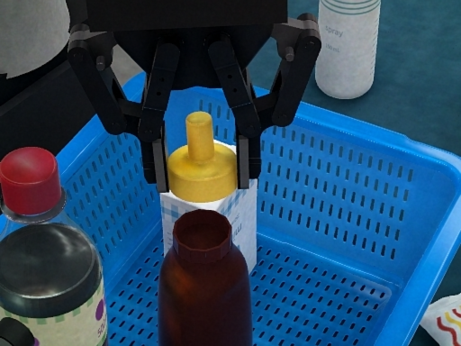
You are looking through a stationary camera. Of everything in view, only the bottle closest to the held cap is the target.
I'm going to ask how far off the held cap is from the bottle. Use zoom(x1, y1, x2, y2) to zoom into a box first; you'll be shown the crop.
zoom(60, 20, 310, 270)
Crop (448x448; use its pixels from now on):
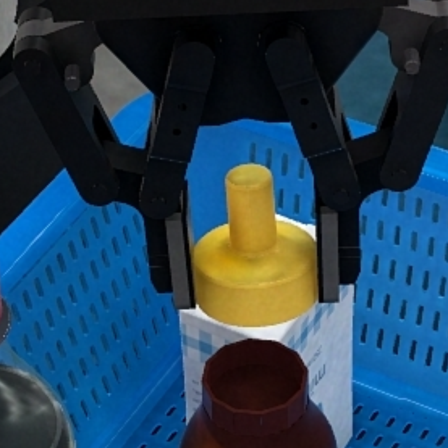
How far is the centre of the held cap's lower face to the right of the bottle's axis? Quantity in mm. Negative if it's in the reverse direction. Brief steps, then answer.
Lower end at (257, 292), bottle at (254, 375)
Gap along the axis ≈ 20.1 mm
Pushed straight on, it lands at (259, 336)
Its miss has a component of 5.3 px right
Scale that way ≈ 3.06 px/mm
Offset = 5.3 / 3.06 = 1.7 mm
=> 1.7
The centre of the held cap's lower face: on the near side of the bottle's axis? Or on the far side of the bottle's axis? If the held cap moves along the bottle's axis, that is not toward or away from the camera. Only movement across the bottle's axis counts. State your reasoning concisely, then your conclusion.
Lower end at (257, 292), bottle at (254, 375)
Gap along the axis ≈ 20.1 mm
Pushed straight on, it lands at (259, 336)
Its miss has a component of 38.8 px to the far side
Scale that way ≈ 2.16 px/mm
Offset = 38.8 / 2.16 = 18.0 mm
=> far side
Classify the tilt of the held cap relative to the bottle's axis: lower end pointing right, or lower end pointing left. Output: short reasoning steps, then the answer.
Lower end at (257, 292)
30 mm back along its center line: (251, 213)
If it were straight, that would be at (255, 223)
The difference has a component of 4.0 px left
At about 3.18 px/mm, that's 4.0 / 3.18 = 1.3 mm
Its rear end leans asin(1.3 / 30) = 2° that way, so its lower end points right
=> right
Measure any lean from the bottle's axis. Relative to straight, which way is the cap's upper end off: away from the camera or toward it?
Its upper end is off away from the camera.
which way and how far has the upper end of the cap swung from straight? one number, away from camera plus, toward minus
+10°
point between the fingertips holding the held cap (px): (256, 276)
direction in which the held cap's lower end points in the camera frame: [0.05, 0.84, 0.54]
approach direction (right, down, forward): [0.01, 0.73, 0.68]
